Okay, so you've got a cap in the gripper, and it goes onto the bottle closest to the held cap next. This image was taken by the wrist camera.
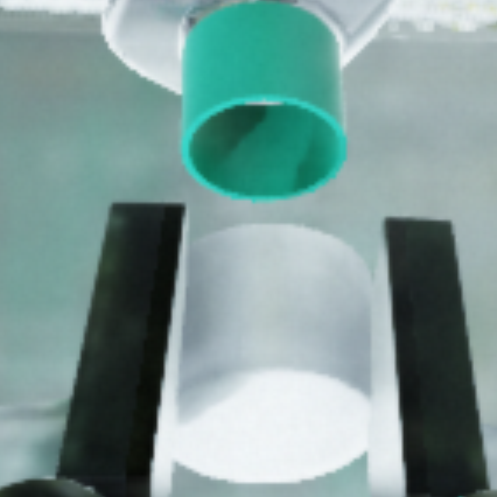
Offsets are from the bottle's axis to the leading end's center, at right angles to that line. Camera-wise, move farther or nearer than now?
Farther
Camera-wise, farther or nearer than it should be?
Nearer
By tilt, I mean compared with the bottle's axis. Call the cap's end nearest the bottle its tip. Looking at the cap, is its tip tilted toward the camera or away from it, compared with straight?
away
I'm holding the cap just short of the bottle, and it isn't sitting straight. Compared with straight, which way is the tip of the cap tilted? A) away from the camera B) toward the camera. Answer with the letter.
A
